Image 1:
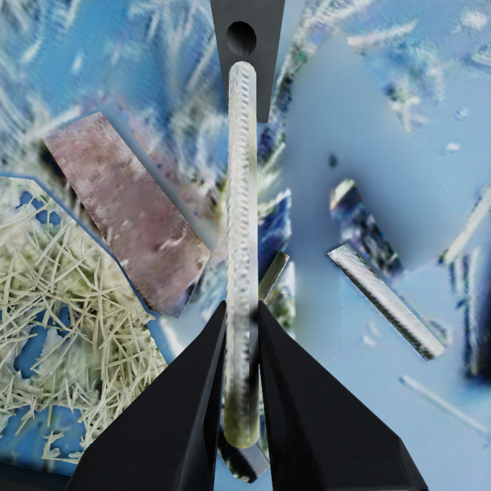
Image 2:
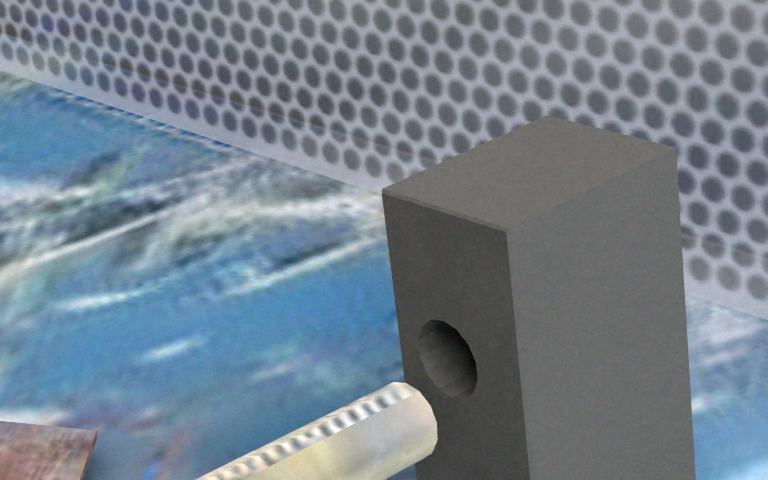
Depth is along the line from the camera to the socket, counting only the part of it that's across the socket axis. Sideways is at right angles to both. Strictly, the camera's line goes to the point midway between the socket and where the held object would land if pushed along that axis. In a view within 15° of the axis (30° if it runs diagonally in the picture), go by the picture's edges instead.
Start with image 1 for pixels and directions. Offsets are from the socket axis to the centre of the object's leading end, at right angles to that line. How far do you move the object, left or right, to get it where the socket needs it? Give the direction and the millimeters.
4 mm left

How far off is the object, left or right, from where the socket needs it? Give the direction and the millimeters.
4 mm right

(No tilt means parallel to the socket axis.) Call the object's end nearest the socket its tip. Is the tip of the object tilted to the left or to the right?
The tip is tilted to the left.

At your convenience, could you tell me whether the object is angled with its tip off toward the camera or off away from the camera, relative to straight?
Away

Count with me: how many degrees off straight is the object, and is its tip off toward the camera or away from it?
7 degrees, away from the camera.

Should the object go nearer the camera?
Yes

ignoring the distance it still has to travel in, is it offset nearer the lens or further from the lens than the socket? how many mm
further from the lens, 8 mm

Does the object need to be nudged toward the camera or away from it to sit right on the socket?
Toward it
